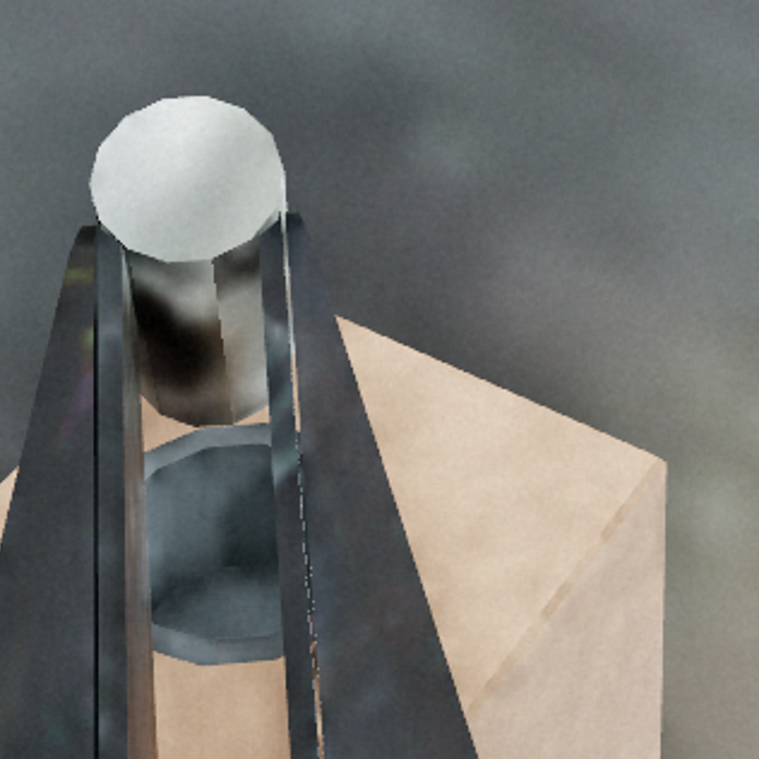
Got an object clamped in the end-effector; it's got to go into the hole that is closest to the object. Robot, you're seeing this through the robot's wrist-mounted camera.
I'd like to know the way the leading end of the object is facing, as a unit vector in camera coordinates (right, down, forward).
[0.02, 0.62, 0.79]
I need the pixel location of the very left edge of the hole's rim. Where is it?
(107, 556)
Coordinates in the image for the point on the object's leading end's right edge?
(295, 336)
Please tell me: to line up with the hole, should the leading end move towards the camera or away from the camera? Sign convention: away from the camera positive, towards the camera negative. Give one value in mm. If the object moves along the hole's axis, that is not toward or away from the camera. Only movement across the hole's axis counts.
2.2
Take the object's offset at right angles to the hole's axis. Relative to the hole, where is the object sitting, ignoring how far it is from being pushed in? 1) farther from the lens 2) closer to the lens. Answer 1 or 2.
2
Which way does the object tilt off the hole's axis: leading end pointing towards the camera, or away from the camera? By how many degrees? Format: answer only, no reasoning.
20.1 degrees away
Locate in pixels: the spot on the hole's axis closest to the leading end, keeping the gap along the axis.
(208, 321)
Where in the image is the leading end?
(211, 349)
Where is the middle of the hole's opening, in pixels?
(235, 537)
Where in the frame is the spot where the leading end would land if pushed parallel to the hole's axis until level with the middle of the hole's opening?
(239, 566)
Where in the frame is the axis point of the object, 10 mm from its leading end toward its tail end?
(198, 257)
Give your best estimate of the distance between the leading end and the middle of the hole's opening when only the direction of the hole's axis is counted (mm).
16.9
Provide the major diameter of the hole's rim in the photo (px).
254
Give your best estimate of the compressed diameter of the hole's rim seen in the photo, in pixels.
192
